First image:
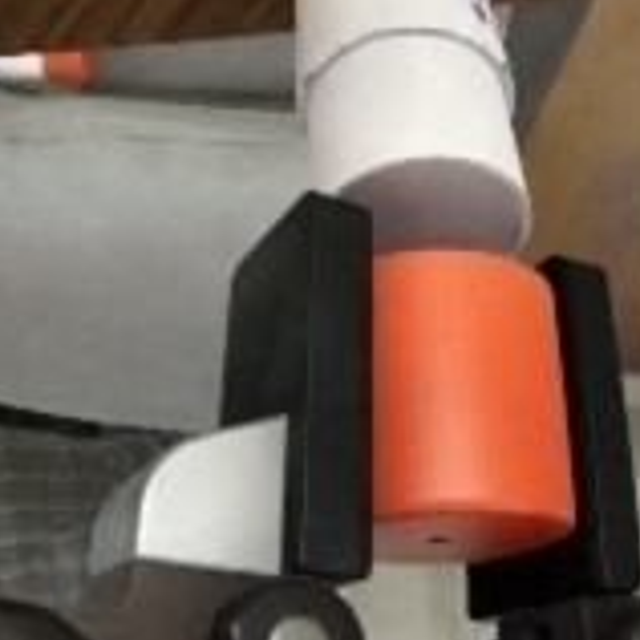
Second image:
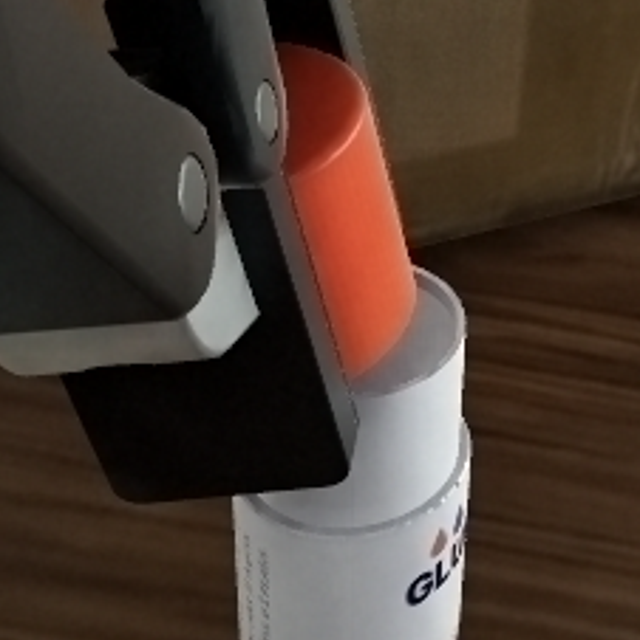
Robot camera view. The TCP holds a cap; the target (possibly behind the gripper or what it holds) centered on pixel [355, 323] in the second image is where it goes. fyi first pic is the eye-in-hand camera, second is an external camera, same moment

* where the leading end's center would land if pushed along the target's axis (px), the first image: (424, 278)
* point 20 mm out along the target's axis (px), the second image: (357, 174)
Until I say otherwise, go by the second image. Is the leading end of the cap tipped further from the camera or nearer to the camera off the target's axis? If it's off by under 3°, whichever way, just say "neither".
neither
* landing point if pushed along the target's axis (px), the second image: (284, 344)
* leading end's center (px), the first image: (428, 307)
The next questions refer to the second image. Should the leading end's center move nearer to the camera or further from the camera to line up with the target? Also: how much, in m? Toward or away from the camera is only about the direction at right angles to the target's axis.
further, 0.0027 m
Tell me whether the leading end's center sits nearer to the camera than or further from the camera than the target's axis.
nearer
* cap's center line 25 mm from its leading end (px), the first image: (439, 533)
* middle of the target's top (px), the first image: (423, 233)
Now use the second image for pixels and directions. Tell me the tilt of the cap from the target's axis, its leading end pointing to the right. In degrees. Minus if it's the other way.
11.5
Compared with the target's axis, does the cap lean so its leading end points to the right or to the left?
right
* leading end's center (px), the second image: (283, 315)
